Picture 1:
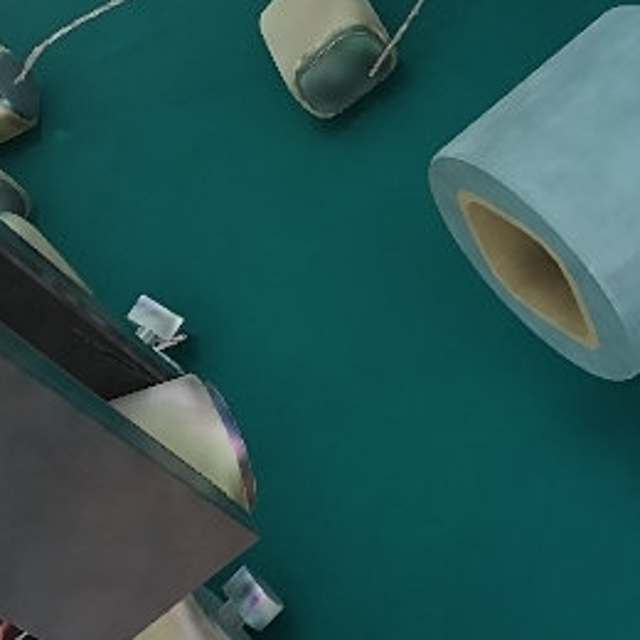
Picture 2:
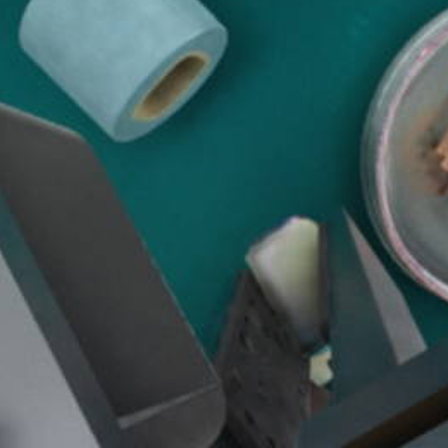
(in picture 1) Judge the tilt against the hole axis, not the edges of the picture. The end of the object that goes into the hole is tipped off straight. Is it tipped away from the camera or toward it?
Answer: away
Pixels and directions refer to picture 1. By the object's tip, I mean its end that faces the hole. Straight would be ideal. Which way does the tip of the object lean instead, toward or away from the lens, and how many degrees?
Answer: Away from the lens, 4°
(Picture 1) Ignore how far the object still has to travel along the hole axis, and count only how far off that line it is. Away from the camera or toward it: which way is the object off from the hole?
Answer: away
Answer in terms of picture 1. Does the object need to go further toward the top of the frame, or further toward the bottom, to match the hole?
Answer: Further toward the bottom
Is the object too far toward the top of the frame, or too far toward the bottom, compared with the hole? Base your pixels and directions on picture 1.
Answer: Too far toward the top
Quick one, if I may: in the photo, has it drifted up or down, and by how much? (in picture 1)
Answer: Up, 6.2 mm
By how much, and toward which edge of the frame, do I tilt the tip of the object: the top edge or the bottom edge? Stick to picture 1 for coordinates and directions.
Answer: 20° toward the top edge
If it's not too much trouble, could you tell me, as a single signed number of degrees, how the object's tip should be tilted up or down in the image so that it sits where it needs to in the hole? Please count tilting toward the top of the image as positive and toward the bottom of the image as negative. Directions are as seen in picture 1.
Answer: +20°
